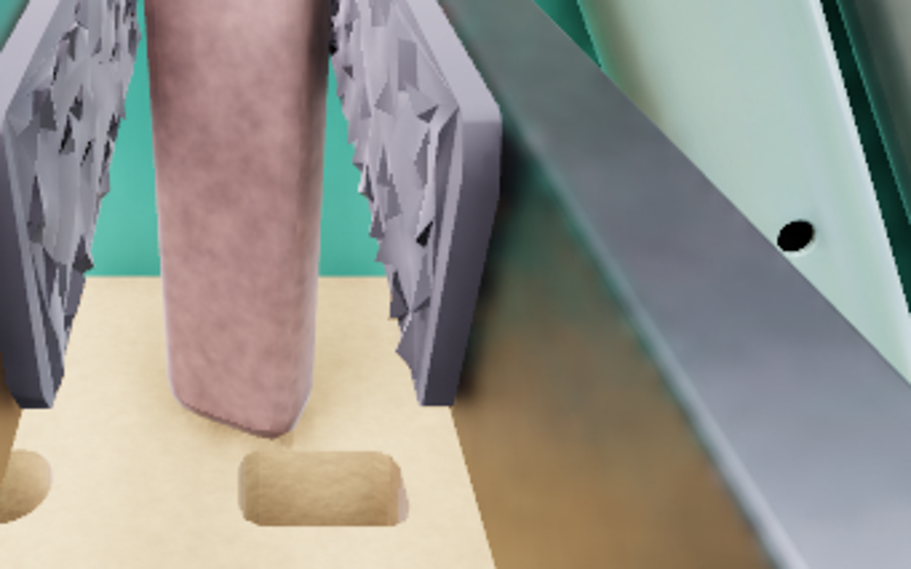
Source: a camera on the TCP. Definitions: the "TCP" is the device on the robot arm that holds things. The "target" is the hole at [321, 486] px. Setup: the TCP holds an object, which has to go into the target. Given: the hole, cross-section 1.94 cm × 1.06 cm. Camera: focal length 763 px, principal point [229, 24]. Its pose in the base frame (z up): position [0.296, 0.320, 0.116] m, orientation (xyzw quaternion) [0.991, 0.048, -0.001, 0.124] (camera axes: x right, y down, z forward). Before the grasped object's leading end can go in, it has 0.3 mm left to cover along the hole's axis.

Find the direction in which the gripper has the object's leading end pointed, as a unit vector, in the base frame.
[0.10, -0.99, -0.01]
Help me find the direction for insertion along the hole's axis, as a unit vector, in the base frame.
[0.10, -0.99, 0.00]
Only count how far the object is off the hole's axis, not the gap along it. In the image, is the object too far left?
Yes
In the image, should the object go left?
No
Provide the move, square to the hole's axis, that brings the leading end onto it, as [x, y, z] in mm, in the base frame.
[9.4, 1.0, 11.9]
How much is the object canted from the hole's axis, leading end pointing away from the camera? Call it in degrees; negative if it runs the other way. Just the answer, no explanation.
0
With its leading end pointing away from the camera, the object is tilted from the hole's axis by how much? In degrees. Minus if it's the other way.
0
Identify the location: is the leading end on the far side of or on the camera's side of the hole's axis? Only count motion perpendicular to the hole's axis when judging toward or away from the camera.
Far side
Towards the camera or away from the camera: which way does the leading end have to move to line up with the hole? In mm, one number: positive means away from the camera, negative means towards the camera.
-11
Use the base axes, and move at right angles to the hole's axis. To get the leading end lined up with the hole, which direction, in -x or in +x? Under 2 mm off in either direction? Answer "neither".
+x
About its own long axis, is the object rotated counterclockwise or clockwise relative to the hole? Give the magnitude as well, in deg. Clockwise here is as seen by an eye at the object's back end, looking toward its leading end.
25° clockwise
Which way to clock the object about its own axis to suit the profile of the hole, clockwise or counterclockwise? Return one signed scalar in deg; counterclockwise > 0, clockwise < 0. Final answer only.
+25
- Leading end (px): [240, 408]
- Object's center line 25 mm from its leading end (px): [239, 239]
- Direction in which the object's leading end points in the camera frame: [0.01, 0.97, 0.25]
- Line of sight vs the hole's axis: 45°
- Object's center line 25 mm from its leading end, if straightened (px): [239, 238]
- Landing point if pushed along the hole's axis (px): [240, 410]
